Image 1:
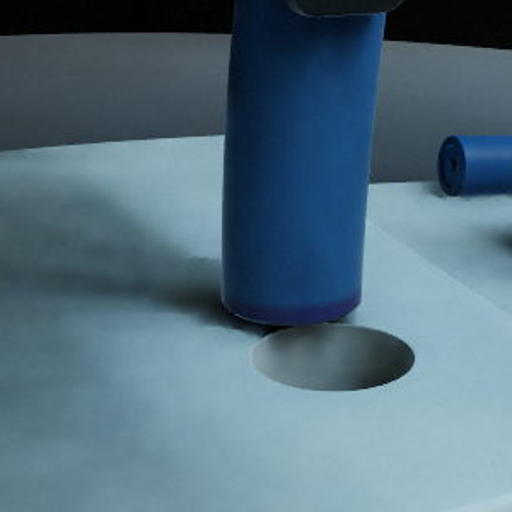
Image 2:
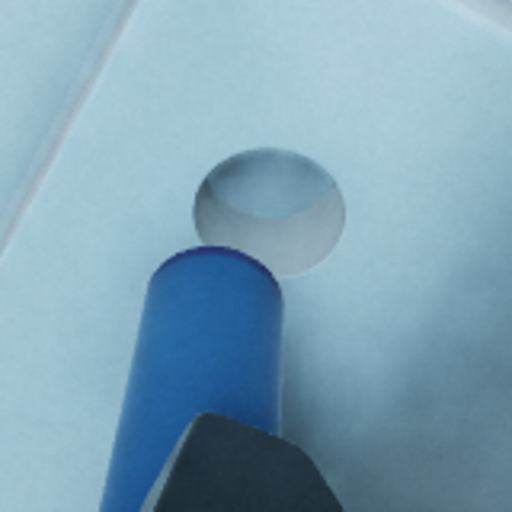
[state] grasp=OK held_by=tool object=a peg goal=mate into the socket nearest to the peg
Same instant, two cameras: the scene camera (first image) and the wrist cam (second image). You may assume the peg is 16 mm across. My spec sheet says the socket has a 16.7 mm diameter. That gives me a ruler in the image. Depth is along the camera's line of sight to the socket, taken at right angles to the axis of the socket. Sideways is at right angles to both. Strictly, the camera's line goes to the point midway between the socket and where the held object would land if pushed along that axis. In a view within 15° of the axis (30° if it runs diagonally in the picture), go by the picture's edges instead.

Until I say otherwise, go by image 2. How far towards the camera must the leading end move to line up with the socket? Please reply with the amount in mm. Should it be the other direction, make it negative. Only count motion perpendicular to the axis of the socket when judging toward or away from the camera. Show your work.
Image 2: leading end at (214, 301), socket at (268, 216)
Image 1: leading end at (291, 301), socket at (332, 353)
Let g be the gap along the axis, d the offset away from image 2's camera, and s the offset to the right in image 2
s ≈ -5.4 mm
In image 2 it looks 10.2 mm out along the axis: 0.51 g + 0.86 d + 0.04 s = 10.2
In image 1 it looks 5.7 mm out along the axis: 0.92 g + 0.27 d - 0.3 s = 5.7
Solving: g = 1.1 mm, d = 11.5 mm
=> +11.5
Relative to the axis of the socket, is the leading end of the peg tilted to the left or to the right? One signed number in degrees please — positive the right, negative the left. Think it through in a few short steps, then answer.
Leading end at (214, 301)
10 mm back along its center line: (208, 355)
If it were straight, that would be at (208, 355)
The difference has a component of 0.6 px to the left
At about 9.25 px/mm, that's 0.6 / 9.25 = 0.1 mm
Its back end leans asin(0.1 / 10) = 1° that way, so its leading end points to the right
=> +1
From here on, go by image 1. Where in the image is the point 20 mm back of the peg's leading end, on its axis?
(299, 122)
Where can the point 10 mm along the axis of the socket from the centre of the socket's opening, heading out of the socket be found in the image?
(336, 258)
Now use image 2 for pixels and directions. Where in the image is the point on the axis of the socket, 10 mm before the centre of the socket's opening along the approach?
(266, 265)
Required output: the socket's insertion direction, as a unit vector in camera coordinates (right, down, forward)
[0.11, -0.46, 0.88]
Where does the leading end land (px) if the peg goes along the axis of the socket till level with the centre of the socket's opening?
(215, 296)
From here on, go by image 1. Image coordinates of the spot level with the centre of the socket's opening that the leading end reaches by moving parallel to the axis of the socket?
(291, 311)
